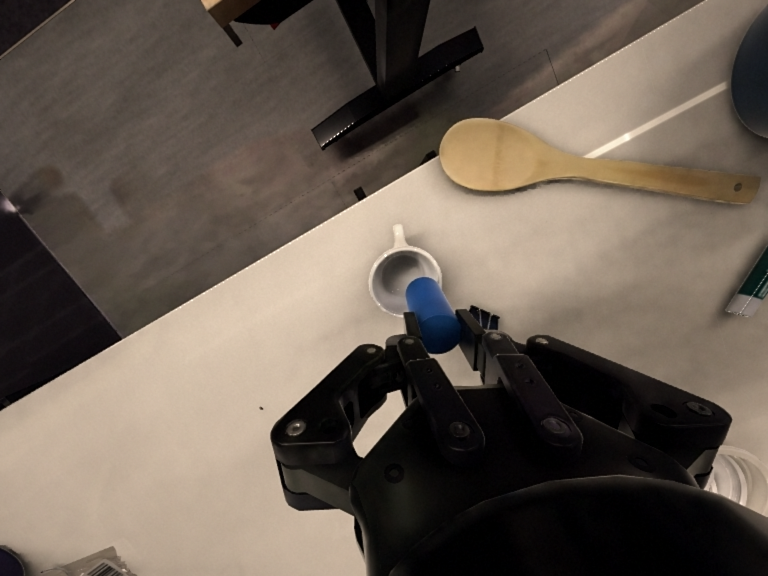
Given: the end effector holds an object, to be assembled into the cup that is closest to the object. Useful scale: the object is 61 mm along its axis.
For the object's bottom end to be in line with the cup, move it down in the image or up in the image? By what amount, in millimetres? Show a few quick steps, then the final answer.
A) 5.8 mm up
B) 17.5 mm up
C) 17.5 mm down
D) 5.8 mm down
Leading end at x=423, y=293, cup at x=405, y=284
Gap along the axis ≈ 8.0 mm
Pushed straight in, it lands at x=421, y=291
Its miss has a component of 6.7 px down in the image
Scale that way ≈ 1.15 px/mm
Offset = 6.7 / 1.15 = 5.8 mm
So: A
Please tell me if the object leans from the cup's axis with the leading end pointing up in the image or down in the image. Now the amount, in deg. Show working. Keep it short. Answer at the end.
Leading end at x=423, y=293
50 mm back along its center line: x=435, y=325
If it were straight, that would be at x=434, y=312
The difference has a component of 13.7 px down in the image
At about 1.48 px/mm, that's 13.7 / 1.48 = 9.3 mm
Its back end leans asin(9.3 / 50) = 11° that way, so its leading end points up in the image
So: Up, 11°
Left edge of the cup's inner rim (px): x=372, y=284
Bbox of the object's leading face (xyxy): [405, 276, 440, 308]
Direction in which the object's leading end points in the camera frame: [-0.02, -0.40, 0.92]
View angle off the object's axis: 26°
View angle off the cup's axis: 13°
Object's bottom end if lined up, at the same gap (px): x=406, y=286
